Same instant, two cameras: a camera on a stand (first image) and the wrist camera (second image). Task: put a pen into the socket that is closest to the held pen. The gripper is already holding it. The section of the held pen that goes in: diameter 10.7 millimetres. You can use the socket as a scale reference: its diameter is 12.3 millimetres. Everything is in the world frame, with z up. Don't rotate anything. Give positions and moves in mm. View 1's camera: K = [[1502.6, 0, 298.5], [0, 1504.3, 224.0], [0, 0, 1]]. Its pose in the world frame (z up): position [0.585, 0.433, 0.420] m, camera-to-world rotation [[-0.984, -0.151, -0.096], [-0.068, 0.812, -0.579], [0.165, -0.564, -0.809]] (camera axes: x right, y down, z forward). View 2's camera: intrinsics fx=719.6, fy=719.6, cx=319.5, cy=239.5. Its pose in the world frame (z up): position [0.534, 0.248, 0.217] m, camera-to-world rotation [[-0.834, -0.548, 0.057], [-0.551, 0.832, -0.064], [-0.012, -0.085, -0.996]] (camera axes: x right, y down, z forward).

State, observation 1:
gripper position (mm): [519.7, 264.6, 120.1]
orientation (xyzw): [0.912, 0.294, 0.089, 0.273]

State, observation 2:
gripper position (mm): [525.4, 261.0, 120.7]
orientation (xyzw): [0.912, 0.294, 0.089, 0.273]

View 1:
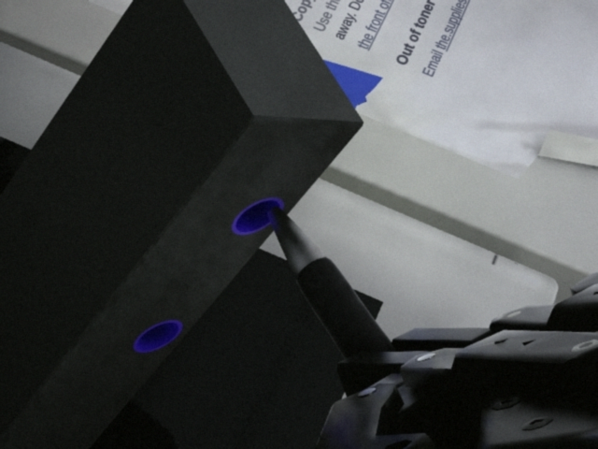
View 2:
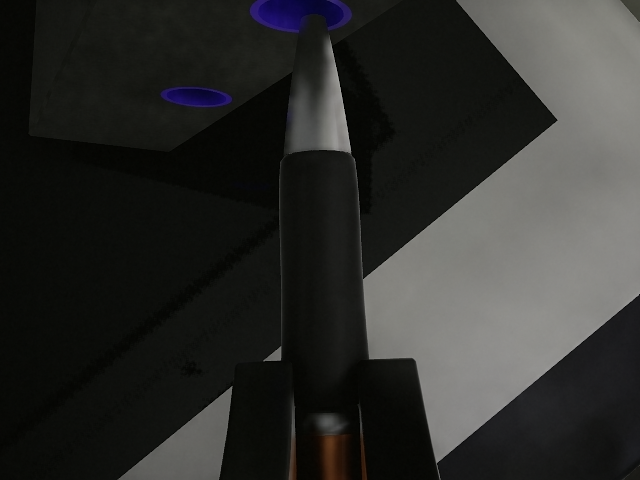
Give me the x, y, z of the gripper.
[525.4, 261.0, 120.7]

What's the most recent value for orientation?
[0.912, 0.294, 0.089, 0.273]
